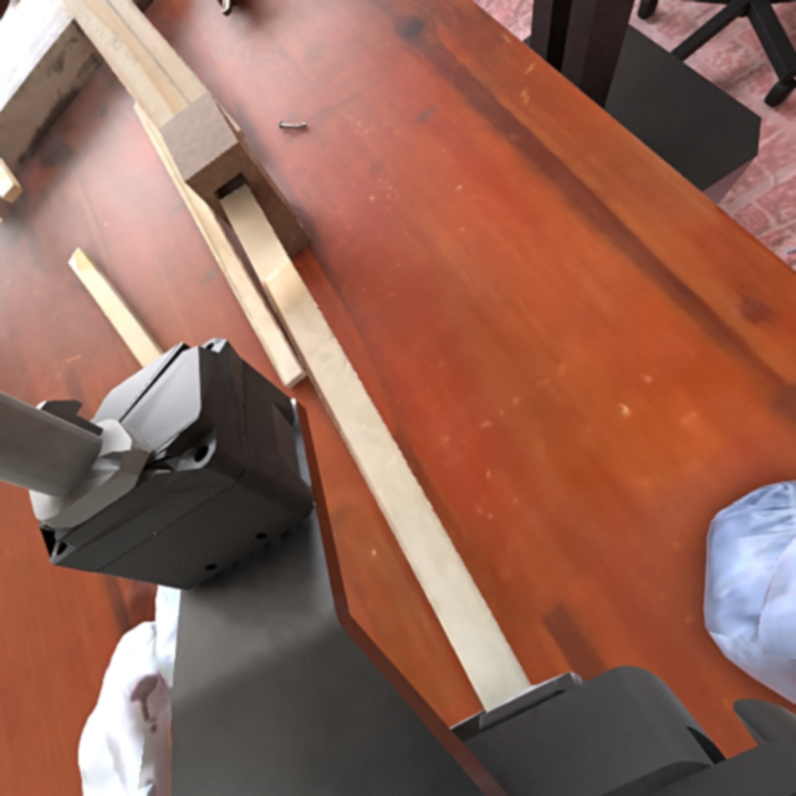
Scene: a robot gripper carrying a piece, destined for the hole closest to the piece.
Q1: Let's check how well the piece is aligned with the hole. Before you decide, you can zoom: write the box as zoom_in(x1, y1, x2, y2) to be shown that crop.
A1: zoom_in(170, 160, 300, 290)
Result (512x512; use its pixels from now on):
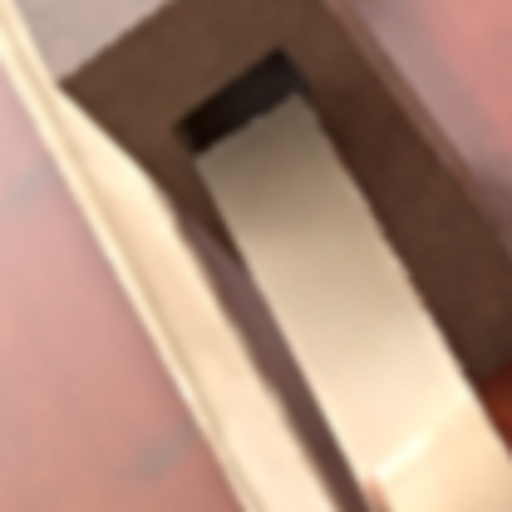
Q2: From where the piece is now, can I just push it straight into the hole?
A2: Not yet. Twist the piece 6 degrees counterclockwise, as seen from its back end. Move the piece 0.4 cm to the near side. Then guide it straight in.
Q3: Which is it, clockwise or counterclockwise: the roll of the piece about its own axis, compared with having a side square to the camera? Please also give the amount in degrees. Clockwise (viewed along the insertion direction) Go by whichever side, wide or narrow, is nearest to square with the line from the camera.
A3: 7 degrees counterclockwise
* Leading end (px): (257, 141)
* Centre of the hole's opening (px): (244, 112)
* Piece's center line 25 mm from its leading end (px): (328, 271)
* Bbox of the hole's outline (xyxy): [174, 49, 312, 171]
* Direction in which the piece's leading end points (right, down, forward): [-0.49, -0.82, 0.30]
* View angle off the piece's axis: 38 degrees
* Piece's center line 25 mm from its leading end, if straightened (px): (327, 269)
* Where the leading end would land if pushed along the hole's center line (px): (255, 137)
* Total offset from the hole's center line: 0.4 cm
